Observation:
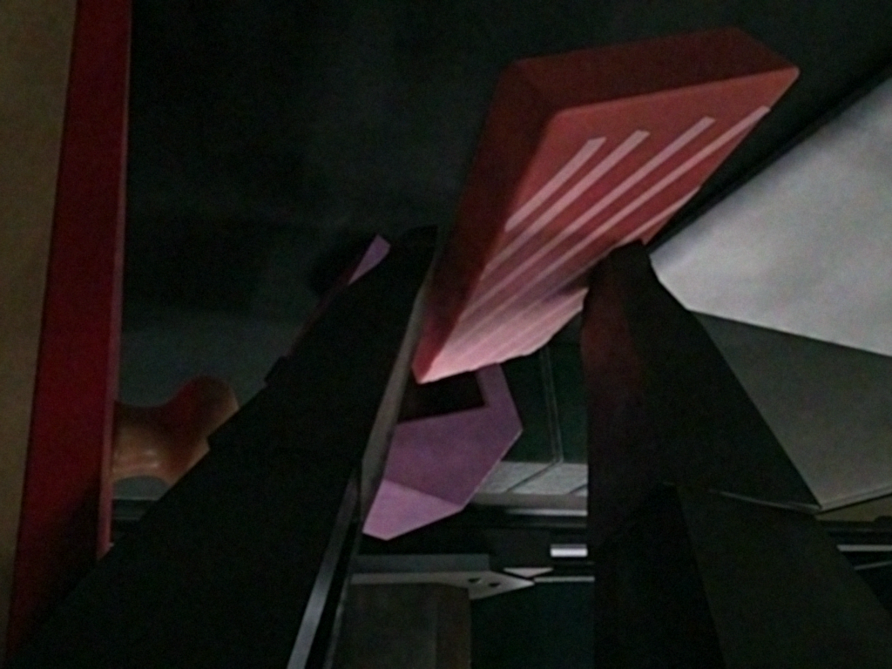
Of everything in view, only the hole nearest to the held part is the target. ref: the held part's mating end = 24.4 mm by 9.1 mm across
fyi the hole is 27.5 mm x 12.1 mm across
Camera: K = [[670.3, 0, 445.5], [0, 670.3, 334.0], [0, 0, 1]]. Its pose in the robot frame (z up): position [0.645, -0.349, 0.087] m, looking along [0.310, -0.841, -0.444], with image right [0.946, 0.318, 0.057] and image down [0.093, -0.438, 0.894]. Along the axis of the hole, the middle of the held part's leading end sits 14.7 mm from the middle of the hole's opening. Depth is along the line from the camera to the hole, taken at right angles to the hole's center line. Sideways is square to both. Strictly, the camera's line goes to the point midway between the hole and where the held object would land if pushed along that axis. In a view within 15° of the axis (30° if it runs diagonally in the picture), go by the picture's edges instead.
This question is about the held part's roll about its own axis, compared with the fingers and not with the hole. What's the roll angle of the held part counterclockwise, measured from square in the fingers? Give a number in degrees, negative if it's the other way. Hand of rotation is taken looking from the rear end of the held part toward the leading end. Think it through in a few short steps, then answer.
Across its leading end, its midline runs from [462, 327] to [477, 368]
Square in the fingers, that would run from [472, 326] to [467, 369]
So it's rolled about 26° counterclockwise
Answer: +26

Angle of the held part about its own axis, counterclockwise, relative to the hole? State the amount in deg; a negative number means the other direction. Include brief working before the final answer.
Across its leading end, its midline runs from [462, 327] to [477, 368]
Matched to the hole, that would run from [463, 327] to [476, 368]
So it's rolled about 1° counterclockwise
Answer: +1

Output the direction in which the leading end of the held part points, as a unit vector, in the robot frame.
[0.16, -0.98, -0.14]

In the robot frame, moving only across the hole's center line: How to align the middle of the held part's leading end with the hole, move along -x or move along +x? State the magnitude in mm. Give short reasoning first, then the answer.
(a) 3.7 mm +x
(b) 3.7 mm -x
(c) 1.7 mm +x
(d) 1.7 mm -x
Move down in the image ≈ 1.3 mm, along [0.61, -0.14, 0.78]
Move farther from the camera ≈ -3.3 mm, along [0.76, -0.17, -0.63]
x: 1.3 × 0.61 + -3.3 × 0.76 = -1.7 mm
Answer: d

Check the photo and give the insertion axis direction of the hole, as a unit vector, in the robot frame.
[-0.22, -0.98, 0.00]

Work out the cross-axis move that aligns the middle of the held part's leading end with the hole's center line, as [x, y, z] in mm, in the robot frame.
[-1.7, 0.4, 3.1]

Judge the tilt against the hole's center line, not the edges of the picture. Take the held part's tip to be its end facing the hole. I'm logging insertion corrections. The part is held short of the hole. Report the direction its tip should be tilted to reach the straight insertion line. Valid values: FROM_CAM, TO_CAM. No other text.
TO_CAM

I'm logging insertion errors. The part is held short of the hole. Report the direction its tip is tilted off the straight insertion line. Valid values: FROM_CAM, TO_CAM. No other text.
FROM_CAM

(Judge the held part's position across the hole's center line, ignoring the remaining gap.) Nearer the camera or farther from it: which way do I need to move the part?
Nearer the camera.
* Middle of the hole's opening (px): [425, 388]
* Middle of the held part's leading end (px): [470, 347]
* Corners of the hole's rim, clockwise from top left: [358, 367], [468, 354], [486, 406], [375, 426]
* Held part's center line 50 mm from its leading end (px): [552, 223]
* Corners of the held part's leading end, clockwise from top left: [403, 343], [519, 312], [535, 352], [416, 385]
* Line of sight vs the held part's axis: 21°
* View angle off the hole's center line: 37°
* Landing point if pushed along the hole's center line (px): [431, 375]
